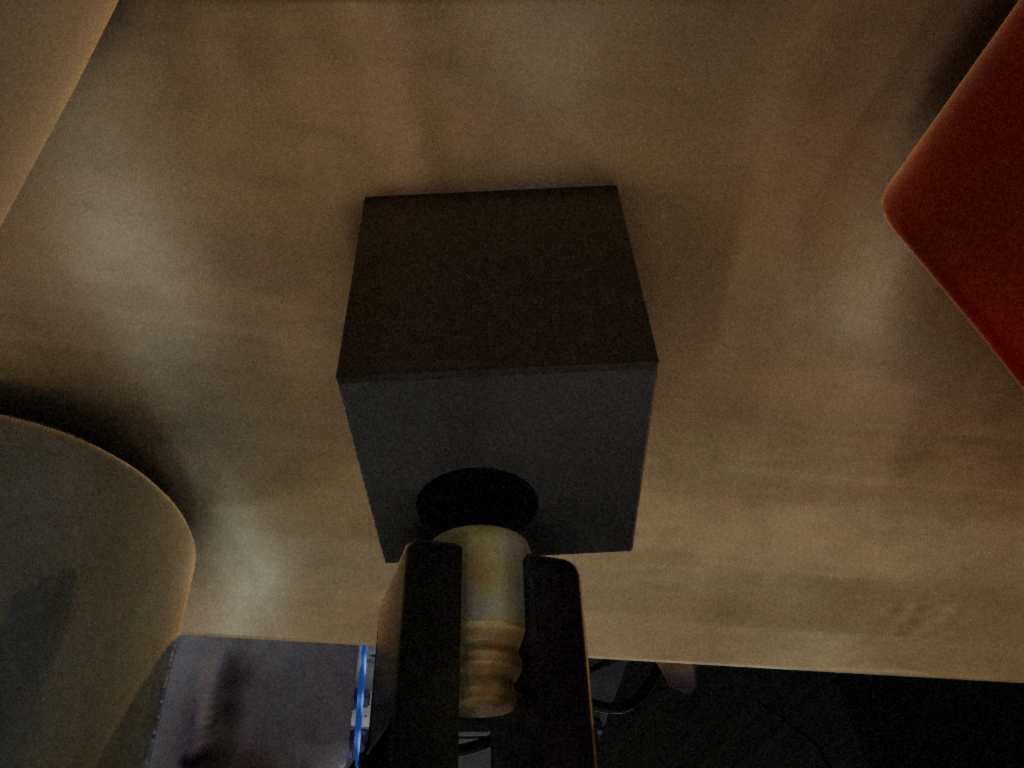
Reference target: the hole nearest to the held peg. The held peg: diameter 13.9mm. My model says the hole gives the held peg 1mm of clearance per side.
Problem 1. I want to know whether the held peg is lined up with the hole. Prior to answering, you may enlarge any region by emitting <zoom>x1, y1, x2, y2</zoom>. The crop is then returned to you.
<zoom>210, 338, 640, 768</zoom>
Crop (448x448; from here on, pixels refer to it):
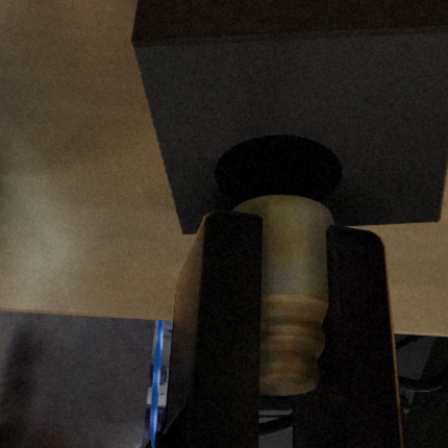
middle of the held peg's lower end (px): [280, 216]
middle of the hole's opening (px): [278, 174]
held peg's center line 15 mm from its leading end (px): [280, 335]
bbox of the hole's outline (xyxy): [214, 134, 342, 210]
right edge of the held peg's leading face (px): [334, 216]
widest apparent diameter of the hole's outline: 128 px
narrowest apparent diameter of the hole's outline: 76 px
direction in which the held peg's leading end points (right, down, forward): [-0.02, -0.80, 0.60]
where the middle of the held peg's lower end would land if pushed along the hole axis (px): [280, 195]
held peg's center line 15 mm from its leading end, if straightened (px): [282, 328]

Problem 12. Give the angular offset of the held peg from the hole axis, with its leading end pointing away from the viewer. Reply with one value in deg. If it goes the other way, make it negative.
-8

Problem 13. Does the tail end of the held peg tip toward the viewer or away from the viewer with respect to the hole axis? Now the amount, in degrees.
away, 8°

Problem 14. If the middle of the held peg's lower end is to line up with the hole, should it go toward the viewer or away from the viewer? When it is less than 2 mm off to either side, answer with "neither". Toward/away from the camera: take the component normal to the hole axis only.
toward

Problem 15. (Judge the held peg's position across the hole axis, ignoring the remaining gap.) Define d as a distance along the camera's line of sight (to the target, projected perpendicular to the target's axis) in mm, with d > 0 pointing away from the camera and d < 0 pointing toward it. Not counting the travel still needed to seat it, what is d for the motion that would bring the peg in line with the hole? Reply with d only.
-4.6
